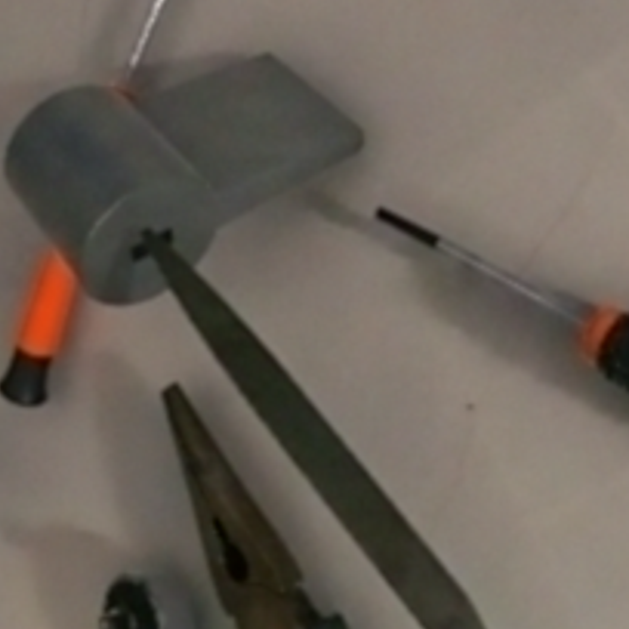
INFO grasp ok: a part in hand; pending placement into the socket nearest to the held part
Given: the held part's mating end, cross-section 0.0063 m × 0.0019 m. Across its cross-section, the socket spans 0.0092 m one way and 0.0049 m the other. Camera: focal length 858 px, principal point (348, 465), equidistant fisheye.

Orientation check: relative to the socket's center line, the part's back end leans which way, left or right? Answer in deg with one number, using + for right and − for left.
-2
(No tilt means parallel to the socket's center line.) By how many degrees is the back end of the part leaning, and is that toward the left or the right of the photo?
2°, toward the left.
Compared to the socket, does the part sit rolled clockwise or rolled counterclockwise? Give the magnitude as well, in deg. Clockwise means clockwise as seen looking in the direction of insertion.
Hard to tell from this view: probably between 24° clockwise and 11° counterclockwise. A closer look or another angle would help.
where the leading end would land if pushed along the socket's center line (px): (133, 217)
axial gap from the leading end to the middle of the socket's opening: 4.0 mm
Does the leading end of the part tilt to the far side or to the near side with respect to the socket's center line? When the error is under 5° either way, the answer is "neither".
far side
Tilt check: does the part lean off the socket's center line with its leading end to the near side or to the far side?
far side
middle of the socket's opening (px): (152, 245)
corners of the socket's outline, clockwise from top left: (129, 247), (172, 225), (174, 242), (132, 264)
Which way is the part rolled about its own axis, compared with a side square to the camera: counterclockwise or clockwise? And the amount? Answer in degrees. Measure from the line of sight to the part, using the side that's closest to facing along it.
Unclear from this view: probably between 43° clockwise and 8° clockwise. I'd look again from closer, or from another side.
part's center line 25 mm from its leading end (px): (211, 316)
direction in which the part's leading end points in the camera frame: [-0.56, -0.71, 0.43]
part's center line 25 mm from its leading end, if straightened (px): (222, 322)
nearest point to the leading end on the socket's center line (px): (163, 258)
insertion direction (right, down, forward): [-0.62, -0.72, 0.32]
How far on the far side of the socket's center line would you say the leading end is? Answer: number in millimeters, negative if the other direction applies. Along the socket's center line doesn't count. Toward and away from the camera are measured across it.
-9.8
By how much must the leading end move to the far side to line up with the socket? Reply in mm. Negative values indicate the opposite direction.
+9.8
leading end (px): (144, 230)
